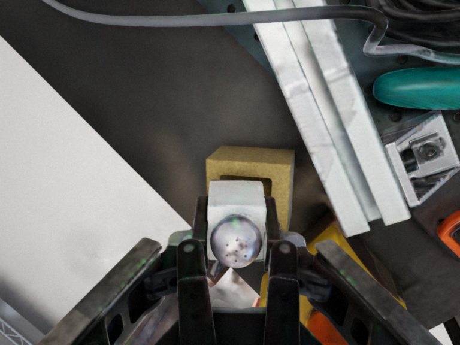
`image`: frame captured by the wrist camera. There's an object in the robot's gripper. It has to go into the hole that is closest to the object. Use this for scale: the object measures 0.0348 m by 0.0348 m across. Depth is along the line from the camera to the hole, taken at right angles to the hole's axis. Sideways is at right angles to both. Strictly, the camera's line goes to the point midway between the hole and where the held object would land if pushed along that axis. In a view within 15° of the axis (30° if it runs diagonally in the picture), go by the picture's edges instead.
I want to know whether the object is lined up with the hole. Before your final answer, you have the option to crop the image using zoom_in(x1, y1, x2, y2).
zoom_in(140, 140, 330, 330)
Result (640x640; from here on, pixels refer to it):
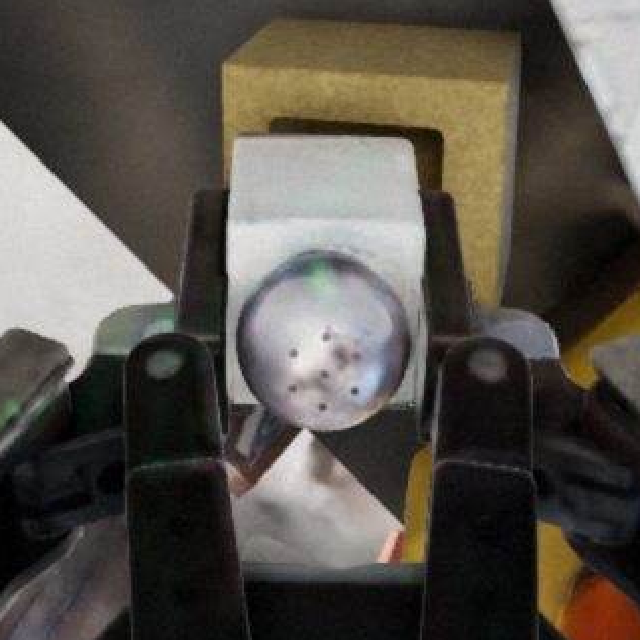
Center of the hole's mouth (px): [353, 205]
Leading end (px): [319, 219]
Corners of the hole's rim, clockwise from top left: [268, 115], [444, 129], [438, 294], [269, 276]
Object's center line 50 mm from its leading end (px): [322, 302]
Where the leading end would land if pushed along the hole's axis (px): [328, 206]

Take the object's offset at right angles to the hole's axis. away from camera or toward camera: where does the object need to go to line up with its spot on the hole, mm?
toward camera, 2.9 mm

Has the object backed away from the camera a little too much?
Yes

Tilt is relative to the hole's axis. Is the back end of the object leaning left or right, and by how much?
Right, 8°

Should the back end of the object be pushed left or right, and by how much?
Left, 8°

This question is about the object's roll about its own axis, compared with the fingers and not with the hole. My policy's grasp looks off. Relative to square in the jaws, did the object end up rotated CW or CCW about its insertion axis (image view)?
CW

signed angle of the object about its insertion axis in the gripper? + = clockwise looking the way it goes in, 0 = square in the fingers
+2°

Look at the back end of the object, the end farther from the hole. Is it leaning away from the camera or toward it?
Toward it

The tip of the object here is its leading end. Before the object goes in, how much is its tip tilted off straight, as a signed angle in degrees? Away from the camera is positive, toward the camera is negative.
+13°
